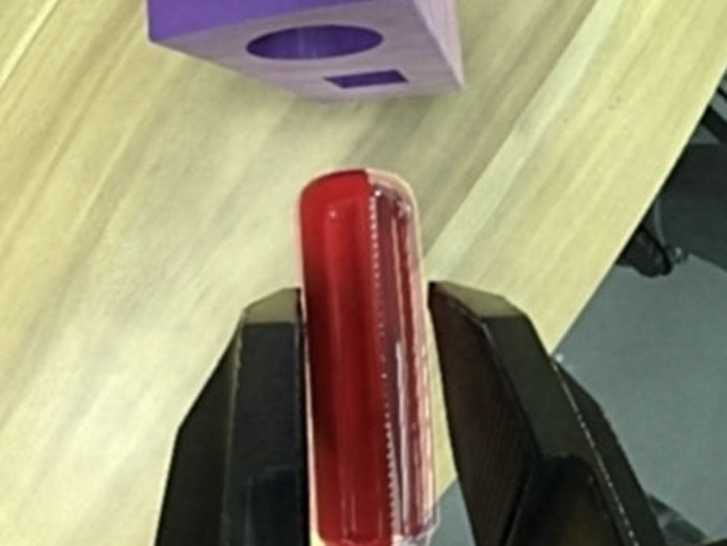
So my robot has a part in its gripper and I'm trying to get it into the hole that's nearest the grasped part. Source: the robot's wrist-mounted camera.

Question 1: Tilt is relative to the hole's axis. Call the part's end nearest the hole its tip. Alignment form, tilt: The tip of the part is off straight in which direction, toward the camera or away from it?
The tip is off straight by 17° away from the camera.
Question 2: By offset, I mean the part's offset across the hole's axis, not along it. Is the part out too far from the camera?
Yes
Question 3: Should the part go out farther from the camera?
No
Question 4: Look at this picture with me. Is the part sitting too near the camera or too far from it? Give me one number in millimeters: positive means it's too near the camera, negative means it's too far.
-5 mm
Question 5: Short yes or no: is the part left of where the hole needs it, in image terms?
No
